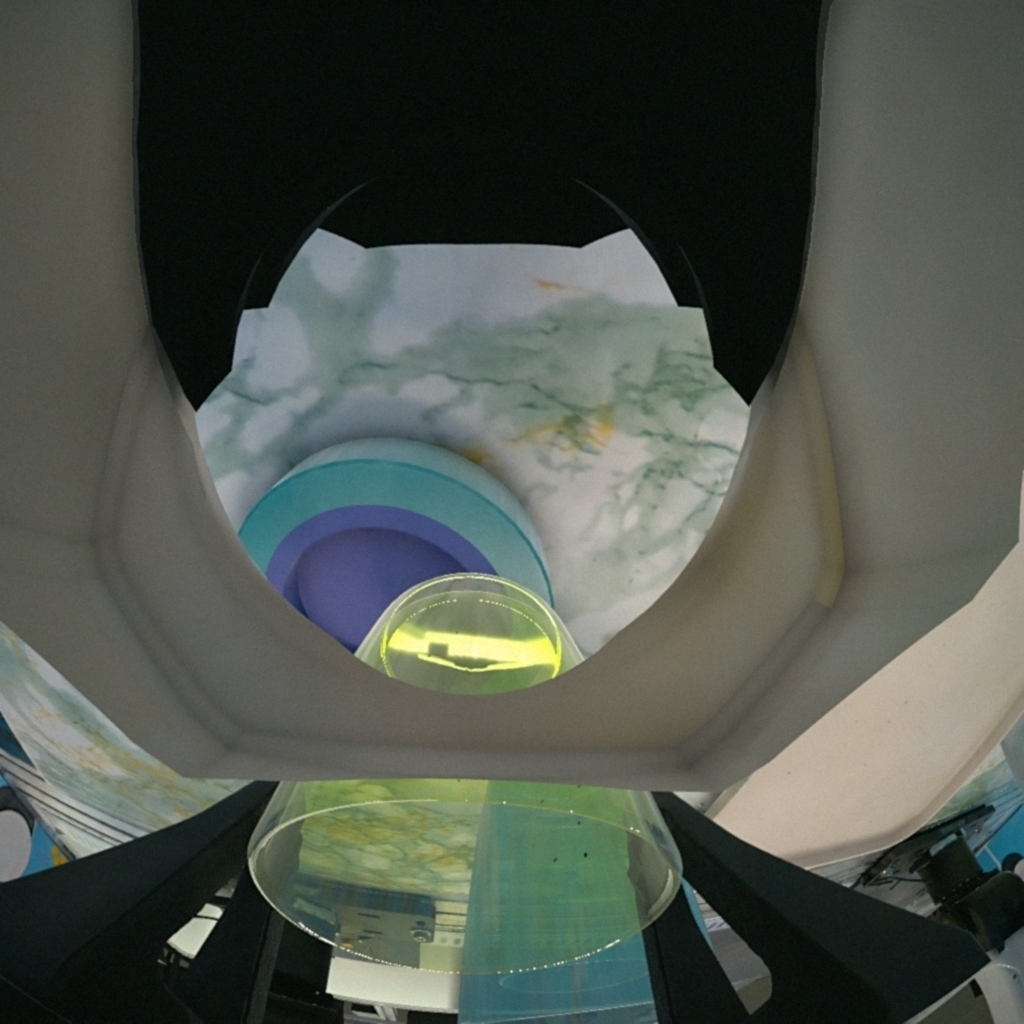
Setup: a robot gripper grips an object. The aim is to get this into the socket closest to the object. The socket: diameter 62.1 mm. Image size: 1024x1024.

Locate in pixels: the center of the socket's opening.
(383, 623)
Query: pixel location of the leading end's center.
(471, 655)
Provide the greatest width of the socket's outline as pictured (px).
213
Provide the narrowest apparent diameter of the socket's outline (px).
166
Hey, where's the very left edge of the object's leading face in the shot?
(377, 637)
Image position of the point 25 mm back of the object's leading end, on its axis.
(468, 714)
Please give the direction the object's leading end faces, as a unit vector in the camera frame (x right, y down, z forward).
[-0.04, -0.34, 0.94]
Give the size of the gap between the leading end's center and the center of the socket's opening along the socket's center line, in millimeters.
4
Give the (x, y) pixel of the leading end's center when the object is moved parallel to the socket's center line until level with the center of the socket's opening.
(471, 645)
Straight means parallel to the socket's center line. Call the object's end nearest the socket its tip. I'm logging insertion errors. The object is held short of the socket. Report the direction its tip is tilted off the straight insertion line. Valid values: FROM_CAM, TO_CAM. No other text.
FROM_CAM
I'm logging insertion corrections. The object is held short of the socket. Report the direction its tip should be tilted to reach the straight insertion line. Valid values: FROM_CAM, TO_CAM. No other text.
TO_CAM
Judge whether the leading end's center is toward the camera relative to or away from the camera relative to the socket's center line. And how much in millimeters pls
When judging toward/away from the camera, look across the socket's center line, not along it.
2 mm away
